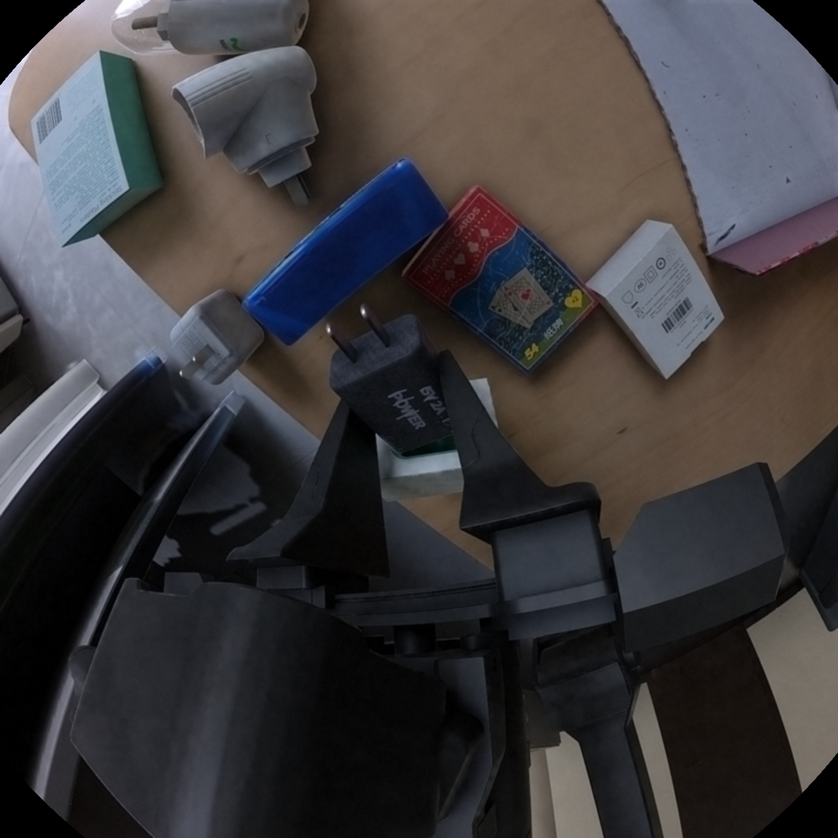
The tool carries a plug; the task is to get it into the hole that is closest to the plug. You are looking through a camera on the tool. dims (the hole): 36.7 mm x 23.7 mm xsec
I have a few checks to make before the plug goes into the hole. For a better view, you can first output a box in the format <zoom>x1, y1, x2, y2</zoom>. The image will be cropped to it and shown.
<zoom>240, 290, 450, 500</zoom>
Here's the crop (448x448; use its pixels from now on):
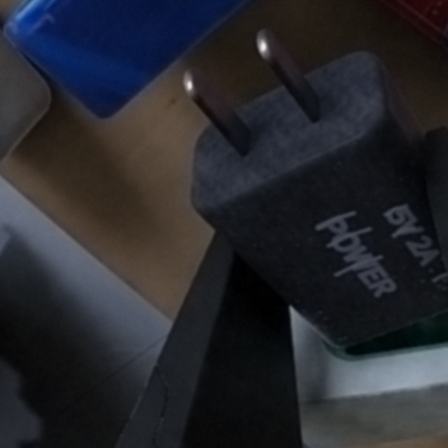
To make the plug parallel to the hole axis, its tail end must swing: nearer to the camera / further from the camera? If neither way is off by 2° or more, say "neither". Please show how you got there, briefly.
Leading end at (403, 282)
50 mm back along its center line: (265, 106)
If it were straight, that would be at (354, 130)
The difference has a component of 62.4 px further from the camera
At about 5.21 px/mm, that's 62.4 / 5.21 = 12.0 mm
Its tail end leans asin(12.0 / 50) = 14° that way, so its leading end points nearer to the camera
Answer: nearer
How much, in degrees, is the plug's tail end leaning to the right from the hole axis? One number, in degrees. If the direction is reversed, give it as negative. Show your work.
Leading end at (403, 282)
50 mm back along its center line: (265, 106)
If it were straight, that would be at (354, 130)
The difference has a component of 82.4 px to the left
At about 6.85 px/mm, that's 82.4 / 6.85 = 12.0 mm
Its tail end leans asin(12.0 / 50) = 14° that way, so its leading end points to the right
Answer: -14
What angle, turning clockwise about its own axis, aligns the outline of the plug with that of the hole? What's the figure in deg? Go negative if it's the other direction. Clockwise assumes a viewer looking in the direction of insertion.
4
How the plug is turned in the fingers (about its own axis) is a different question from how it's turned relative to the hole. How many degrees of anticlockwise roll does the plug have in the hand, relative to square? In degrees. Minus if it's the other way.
5
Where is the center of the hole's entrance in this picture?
(415, 292)
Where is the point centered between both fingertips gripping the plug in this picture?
(339, 183)
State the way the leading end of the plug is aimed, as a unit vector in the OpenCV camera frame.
[0.44, 0.54, 0.72]
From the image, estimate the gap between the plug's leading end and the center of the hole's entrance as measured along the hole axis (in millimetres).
7.2
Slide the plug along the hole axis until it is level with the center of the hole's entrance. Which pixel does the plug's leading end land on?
(408, 297)
